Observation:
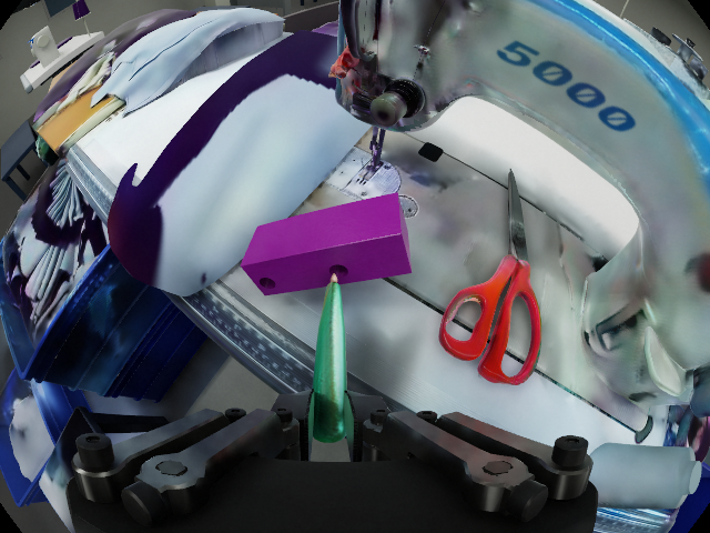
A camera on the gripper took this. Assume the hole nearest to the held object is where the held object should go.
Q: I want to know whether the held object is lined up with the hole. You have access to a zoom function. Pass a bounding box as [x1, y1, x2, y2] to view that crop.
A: [270, 230, 390, 350]
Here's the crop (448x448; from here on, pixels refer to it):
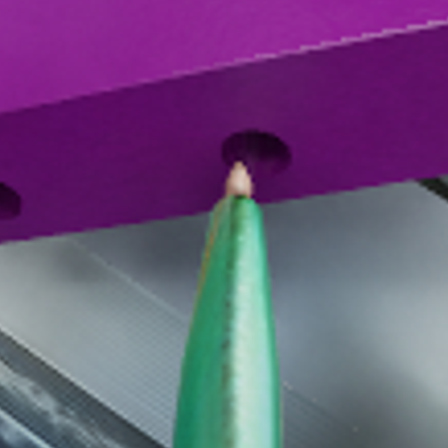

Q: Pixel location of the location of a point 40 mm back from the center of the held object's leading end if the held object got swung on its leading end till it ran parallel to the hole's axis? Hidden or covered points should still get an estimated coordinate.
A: (209, 382)

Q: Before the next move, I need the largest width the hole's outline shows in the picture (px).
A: 72 px

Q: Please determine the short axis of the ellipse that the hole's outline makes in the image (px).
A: 47 px

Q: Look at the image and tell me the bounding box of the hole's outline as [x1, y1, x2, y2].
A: [220, 130, 291, 178]

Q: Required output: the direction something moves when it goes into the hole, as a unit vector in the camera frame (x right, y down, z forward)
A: [0.06, -0.74, 0.67]

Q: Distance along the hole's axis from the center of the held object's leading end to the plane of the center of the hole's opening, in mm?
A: 2.1 mm

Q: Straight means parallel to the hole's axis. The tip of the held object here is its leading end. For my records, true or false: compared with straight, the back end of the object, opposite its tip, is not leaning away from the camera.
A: False

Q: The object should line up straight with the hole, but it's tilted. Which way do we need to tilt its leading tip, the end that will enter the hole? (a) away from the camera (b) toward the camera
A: a

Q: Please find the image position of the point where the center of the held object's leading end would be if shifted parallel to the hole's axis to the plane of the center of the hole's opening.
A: (240, 153)

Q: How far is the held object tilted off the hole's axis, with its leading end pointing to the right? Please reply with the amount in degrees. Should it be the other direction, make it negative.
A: -4.6

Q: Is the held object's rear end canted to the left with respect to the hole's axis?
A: No

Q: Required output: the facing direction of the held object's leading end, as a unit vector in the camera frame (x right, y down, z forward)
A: [0.00, -0.82, 0.57]

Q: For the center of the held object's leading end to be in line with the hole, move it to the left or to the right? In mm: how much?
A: Right, 2.4 mm

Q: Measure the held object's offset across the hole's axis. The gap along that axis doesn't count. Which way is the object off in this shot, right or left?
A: It's off to the left.

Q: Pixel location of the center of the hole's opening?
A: (255, 154)

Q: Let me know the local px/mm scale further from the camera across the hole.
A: 4.1
